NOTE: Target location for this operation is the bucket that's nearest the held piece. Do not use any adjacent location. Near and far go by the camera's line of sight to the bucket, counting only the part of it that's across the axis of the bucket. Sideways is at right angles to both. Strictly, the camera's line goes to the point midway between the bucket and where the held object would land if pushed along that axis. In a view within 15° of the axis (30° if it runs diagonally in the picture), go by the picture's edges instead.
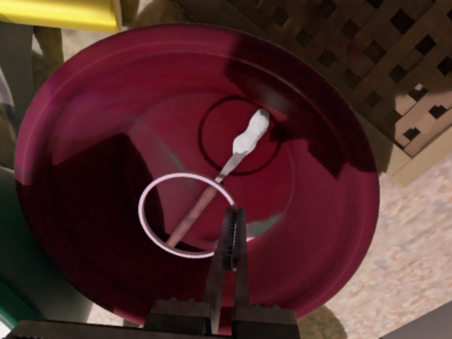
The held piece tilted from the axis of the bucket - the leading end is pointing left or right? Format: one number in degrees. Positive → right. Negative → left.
1
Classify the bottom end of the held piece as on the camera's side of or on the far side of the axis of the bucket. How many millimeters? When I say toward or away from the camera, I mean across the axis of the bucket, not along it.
Camera's side, 14 mm
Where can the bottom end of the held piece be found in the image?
(189, 216)
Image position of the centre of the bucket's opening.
(187, 227)
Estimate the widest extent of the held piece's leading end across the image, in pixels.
100 px
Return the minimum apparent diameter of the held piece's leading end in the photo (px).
80 px
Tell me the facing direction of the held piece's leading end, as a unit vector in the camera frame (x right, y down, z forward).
[0.10, -0.40, 0.91]
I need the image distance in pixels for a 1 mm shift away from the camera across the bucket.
0.9
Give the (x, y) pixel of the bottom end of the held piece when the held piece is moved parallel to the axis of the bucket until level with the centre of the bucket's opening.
(190, 214)
